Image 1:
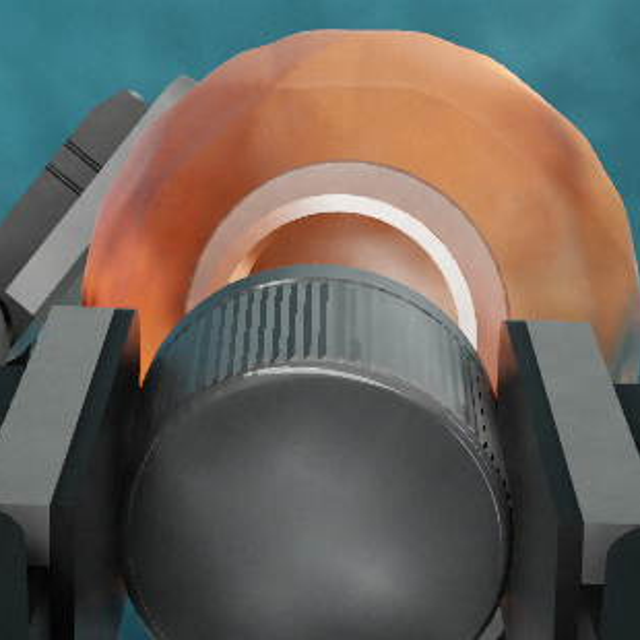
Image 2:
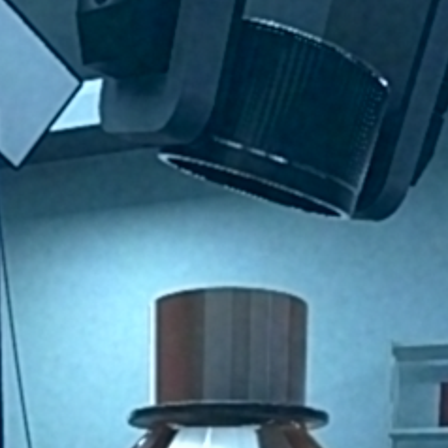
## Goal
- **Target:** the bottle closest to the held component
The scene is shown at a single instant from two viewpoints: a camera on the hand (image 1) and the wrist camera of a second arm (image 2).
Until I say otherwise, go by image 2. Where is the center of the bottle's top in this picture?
(228, 308)

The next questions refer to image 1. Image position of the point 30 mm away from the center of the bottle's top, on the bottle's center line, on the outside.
(319, 358)

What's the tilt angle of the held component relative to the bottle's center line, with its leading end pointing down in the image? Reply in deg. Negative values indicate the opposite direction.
-22

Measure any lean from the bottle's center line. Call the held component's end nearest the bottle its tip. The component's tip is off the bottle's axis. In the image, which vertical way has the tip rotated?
Up

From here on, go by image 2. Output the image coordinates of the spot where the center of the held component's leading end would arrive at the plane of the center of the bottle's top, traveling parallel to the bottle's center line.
(252, 298)

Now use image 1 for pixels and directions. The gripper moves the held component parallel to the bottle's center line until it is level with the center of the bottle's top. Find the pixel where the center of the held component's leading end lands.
(327, 414)

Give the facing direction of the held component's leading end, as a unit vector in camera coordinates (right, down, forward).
[0.02, -0.21, 0.98]

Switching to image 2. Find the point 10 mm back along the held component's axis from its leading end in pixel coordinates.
(275, 112)

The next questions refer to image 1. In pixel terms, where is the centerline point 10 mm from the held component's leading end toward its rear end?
(315, 496)

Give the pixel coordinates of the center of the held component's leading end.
(317, 432)

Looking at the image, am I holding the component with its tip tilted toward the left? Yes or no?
Yes

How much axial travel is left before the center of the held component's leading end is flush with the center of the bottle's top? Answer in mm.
16 mm

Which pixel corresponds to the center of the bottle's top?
(338, 335)

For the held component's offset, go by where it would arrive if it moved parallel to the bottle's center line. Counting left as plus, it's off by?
1 mm

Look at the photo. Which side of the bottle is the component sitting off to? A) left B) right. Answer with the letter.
A

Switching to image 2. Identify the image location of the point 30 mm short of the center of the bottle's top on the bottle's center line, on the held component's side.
(231, 103)

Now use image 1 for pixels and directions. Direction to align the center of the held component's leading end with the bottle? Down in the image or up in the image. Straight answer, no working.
up

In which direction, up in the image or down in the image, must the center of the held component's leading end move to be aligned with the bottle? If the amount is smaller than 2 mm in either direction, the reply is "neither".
up

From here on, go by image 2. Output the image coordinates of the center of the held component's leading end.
(254, 188)
